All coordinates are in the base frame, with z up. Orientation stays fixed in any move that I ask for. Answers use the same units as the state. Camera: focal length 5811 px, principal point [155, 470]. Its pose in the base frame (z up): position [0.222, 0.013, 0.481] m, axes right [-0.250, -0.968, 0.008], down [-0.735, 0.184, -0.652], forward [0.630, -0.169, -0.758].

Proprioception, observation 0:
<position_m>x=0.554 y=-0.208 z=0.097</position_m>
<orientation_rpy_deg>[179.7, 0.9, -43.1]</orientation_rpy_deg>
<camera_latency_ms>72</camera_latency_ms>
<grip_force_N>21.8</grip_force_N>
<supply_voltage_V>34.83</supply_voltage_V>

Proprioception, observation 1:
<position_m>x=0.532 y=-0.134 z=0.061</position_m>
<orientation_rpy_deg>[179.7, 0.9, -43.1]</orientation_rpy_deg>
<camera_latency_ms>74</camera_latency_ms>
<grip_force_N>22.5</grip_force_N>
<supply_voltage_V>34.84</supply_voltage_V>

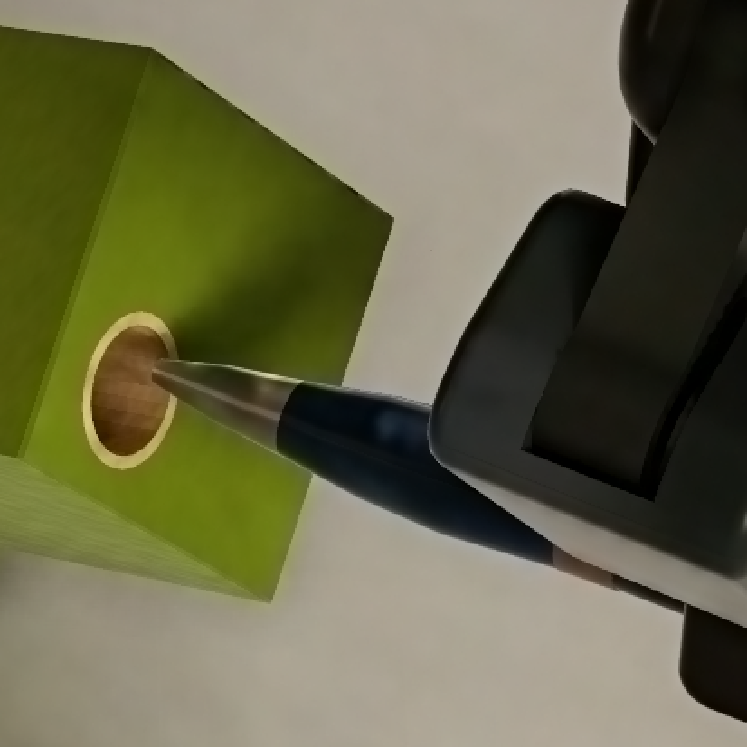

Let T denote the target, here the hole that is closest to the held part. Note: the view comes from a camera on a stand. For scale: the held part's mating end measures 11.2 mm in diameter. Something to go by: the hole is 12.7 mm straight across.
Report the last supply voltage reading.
34.84 V
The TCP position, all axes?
x=0.532 y=-0.134 z=0.061
